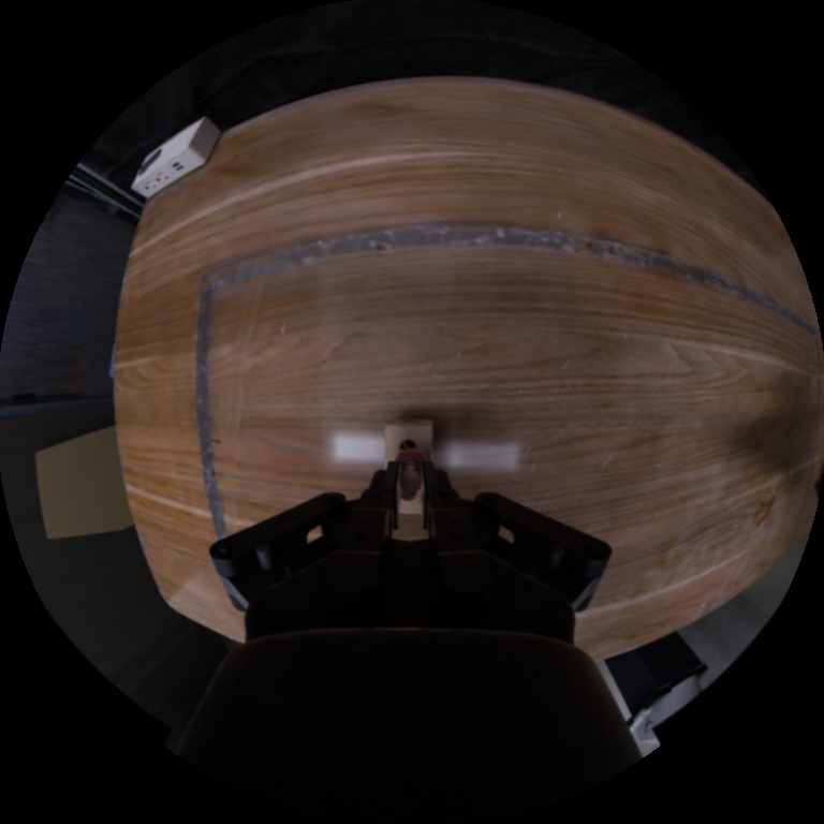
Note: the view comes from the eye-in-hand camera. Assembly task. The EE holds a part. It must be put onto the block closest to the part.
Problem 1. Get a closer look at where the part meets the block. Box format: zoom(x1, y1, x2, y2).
zoom(300, 360, 510, 570)
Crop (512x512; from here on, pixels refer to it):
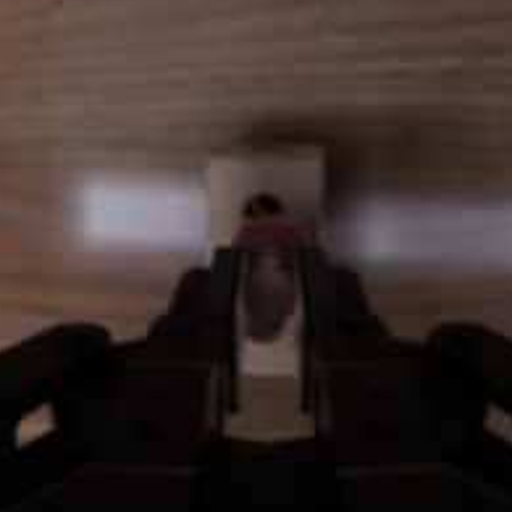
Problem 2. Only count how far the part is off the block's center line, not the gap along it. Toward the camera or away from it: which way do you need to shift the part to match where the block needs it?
Away
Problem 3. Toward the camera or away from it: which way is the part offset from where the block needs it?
Toward
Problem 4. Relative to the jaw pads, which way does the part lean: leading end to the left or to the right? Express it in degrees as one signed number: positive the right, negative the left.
0
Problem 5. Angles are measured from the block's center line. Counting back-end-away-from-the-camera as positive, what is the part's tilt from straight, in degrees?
-4 degrees
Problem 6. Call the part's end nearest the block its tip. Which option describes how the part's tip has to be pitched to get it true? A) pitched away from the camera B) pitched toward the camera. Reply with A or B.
B
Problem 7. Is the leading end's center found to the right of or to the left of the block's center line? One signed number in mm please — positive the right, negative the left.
+0.7
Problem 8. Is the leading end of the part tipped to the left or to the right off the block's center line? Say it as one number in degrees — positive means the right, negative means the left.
-5
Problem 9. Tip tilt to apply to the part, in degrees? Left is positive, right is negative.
-5°
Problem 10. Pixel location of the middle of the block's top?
x=263, y=271
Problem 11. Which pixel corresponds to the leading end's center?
x=270, y=260
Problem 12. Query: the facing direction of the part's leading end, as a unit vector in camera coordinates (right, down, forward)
[0.00, -0.06, 1.00]
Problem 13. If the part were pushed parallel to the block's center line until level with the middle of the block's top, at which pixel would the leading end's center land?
x=271, y=257
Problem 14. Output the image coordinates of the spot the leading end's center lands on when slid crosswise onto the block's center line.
x=261, y=274
